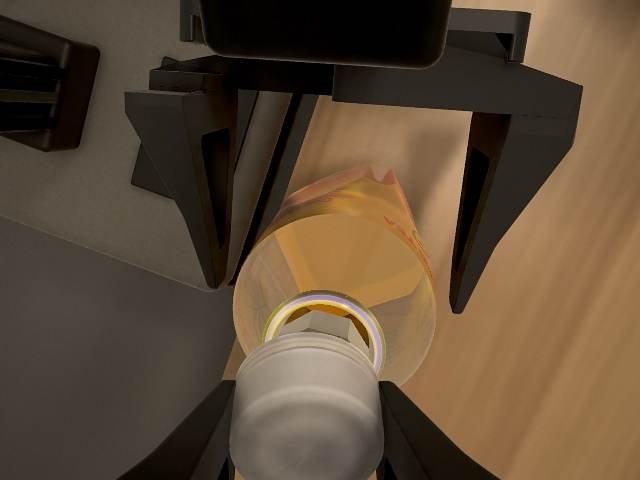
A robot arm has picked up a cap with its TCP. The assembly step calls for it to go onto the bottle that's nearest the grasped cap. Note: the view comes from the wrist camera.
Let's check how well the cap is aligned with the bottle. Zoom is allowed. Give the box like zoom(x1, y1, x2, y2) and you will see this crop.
zoom(170, 170, 480, 480)
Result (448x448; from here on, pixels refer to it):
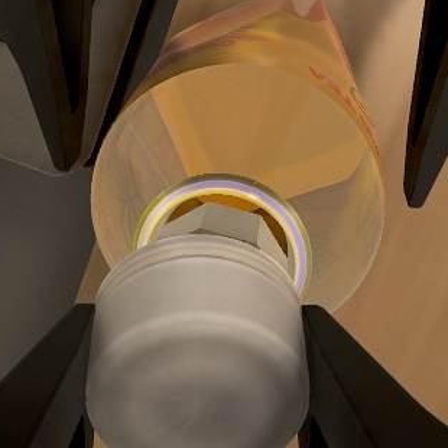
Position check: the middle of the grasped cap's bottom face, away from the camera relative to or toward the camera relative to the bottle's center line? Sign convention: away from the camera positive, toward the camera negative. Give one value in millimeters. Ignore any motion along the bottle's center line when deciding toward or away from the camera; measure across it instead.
-3.0
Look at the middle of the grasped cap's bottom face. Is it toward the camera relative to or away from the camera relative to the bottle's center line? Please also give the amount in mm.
toward, 3.0 mm
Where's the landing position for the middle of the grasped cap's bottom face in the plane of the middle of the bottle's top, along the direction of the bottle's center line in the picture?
(208, 280)
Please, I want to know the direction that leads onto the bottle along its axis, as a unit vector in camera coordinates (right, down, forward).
[0.11, -0.21, 0.97]
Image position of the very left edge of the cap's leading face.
(93, 304)
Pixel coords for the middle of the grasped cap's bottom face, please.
(197, 319)
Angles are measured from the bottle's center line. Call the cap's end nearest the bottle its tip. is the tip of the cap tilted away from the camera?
no
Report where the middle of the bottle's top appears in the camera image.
(211, 298)
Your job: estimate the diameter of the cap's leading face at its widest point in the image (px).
209 px
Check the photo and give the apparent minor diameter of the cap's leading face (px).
162 px
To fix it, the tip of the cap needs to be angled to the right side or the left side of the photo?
It needs to be angled to the right side.
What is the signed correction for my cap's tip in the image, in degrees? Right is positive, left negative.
11°
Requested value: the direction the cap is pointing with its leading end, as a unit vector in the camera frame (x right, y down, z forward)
[-0.02, -0.45, 0.89]
